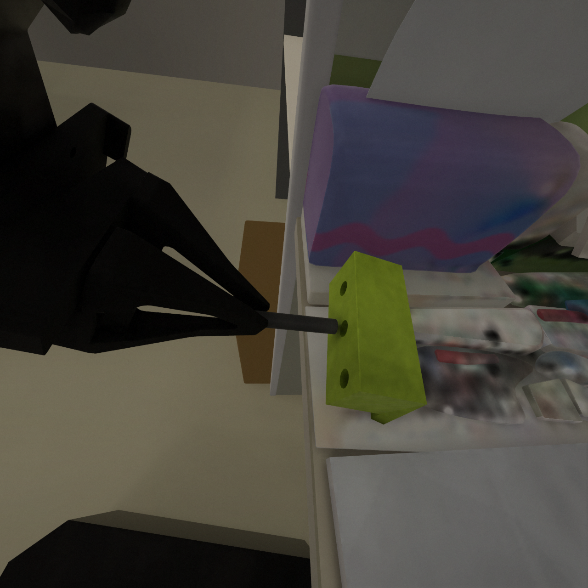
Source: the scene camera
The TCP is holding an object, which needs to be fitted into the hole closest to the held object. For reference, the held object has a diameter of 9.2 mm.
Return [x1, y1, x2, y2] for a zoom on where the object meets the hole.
[270, 270, 370, 370]
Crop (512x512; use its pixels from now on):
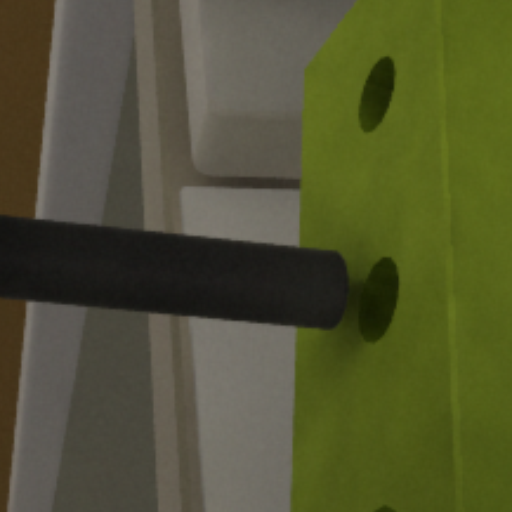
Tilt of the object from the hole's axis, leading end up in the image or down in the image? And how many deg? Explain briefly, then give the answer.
Leading end at (337, 290)
30 mm back along its center line: (79, 264)
If it were straight, that would be at (87, 229)
The difference has a component of 36.4 px down in the image
At about 9.11 px/mm, that's 36.4 / 9.11 = 4.0 mm
Its tail end leans asin(4.0 / 30) = 8° that way, so its leading end points up in the image
So: Up, 8°
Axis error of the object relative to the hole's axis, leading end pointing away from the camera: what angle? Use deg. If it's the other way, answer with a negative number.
-3
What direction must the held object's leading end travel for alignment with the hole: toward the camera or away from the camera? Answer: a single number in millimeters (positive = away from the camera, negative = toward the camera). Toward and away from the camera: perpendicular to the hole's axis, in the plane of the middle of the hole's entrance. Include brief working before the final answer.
Leading end at (337, 290), hole at (378, 299)
Gap along the axis ≈ 3.1 mm
Pushed straight in, it lands at (362, 296)
Its miss has a component of 16.0 px away from the camera
Scale that way ≈ 3.62 px/mm
Offset = 16.0 / 3.62 = 4.4 mm
So: -4.4
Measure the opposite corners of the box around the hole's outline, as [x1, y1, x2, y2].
[358, 257, 399, 343]
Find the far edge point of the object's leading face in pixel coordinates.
(324, 287)
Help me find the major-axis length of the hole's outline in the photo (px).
88 px
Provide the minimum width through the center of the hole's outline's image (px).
36 px
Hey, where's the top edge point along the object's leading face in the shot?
(341, 250)
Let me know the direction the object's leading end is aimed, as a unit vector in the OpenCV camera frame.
[0.98, 0.12, 0.16]
